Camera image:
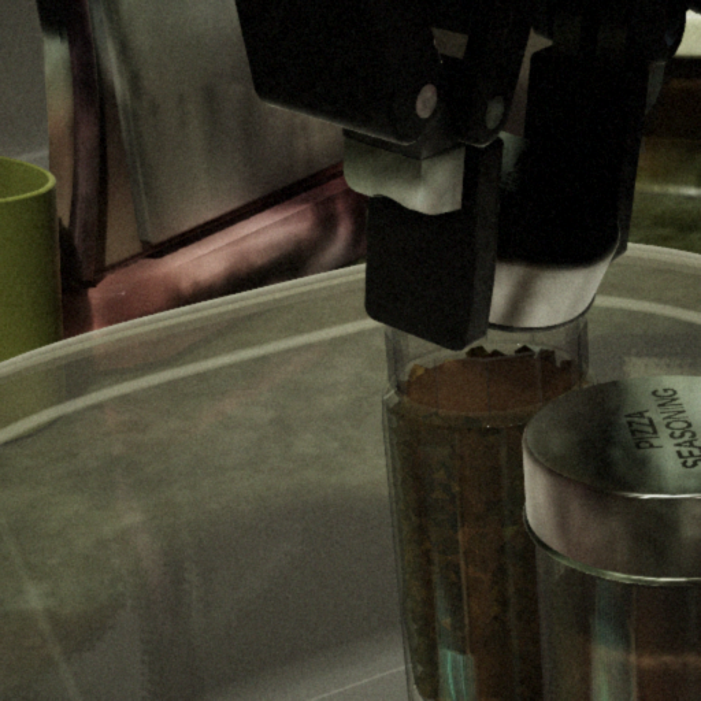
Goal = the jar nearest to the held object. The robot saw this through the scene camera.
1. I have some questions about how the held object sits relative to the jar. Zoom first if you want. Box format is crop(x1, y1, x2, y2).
crop(310, 40, 650, 380)
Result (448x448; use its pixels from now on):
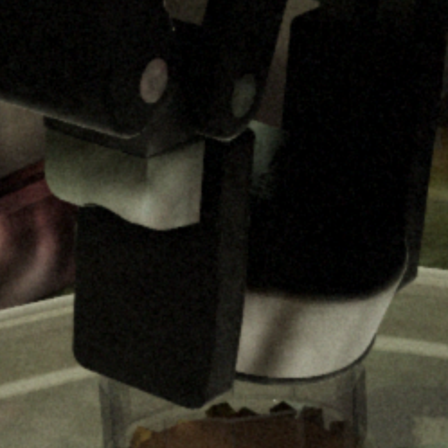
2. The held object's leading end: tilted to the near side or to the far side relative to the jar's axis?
far side
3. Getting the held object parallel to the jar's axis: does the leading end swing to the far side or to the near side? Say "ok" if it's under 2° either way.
near side
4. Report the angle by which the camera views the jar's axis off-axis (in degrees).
69°
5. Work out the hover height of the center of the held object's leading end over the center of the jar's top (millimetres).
13.4 mm
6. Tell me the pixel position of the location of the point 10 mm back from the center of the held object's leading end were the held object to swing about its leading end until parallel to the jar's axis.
(220, 214)
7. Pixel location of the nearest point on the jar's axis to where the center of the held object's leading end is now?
(225, 283)
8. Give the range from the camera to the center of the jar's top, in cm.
29.0 cm
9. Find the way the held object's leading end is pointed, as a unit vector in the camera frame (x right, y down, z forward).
[-0.29, 0.74, 0.61]
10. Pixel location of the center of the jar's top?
(231, 372)
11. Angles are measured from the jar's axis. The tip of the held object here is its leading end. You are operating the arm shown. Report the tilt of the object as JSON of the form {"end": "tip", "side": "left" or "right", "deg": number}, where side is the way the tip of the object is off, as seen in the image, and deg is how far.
{"end": "tip", "side": "left", "deg": 23}
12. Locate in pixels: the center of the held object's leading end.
(224, 282)
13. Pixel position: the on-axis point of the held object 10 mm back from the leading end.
(249, 226)
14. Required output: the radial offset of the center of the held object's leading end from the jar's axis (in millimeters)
0.1 mm
